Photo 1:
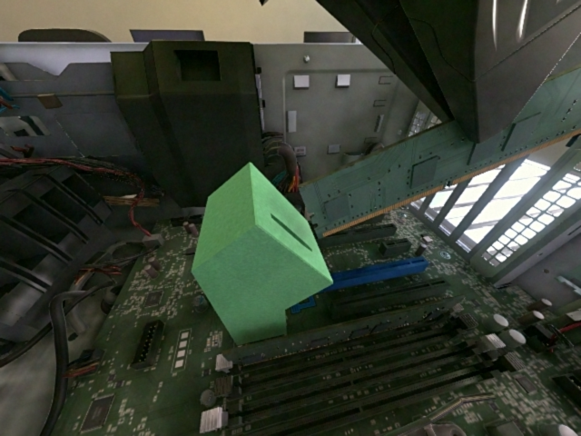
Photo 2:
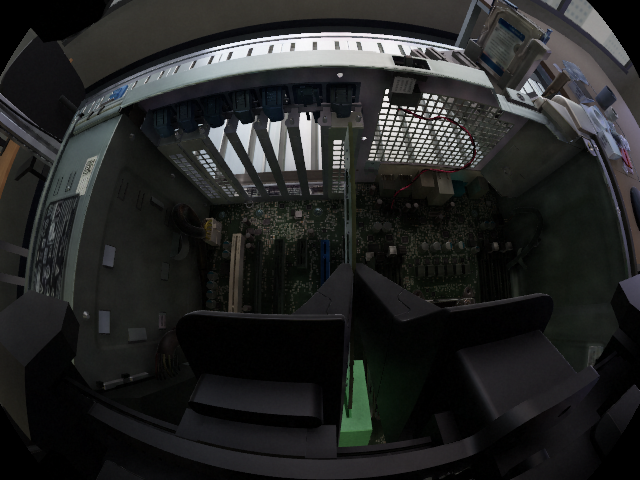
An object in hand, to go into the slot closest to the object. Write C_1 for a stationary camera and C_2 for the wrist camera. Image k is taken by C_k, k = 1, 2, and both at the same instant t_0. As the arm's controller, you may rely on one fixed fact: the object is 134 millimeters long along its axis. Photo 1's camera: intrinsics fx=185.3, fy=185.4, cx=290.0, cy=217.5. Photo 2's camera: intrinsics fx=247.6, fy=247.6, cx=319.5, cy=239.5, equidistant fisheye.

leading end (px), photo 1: (309, 216)
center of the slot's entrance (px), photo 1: (294, 235)
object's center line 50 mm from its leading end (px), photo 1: (427, 167)
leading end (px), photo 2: (347, 391)
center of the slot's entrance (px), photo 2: (347, 395)
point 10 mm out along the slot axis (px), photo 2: (348, 386)
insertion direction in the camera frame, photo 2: [0.02, 0.94, 0.35]
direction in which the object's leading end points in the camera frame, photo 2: [0.02, 1.00, 0.08]
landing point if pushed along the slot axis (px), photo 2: (347, 400)
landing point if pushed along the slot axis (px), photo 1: (288, 230)

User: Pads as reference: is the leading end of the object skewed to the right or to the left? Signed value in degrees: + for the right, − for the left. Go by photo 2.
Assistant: 0

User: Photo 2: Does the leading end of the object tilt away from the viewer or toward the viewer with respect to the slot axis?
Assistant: toward

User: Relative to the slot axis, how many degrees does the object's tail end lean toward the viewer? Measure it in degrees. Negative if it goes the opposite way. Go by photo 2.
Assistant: -16

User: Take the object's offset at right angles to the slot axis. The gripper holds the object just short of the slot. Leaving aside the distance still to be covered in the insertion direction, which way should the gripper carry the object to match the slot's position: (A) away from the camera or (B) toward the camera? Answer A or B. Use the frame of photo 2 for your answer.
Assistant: A

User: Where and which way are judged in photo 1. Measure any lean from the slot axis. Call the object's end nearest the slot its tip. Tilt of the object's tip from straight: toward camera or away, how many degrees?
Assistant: Toward, 11°

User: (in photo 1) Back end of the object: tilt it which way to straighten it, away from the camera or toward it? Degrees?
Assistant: Toward the camera, 11°
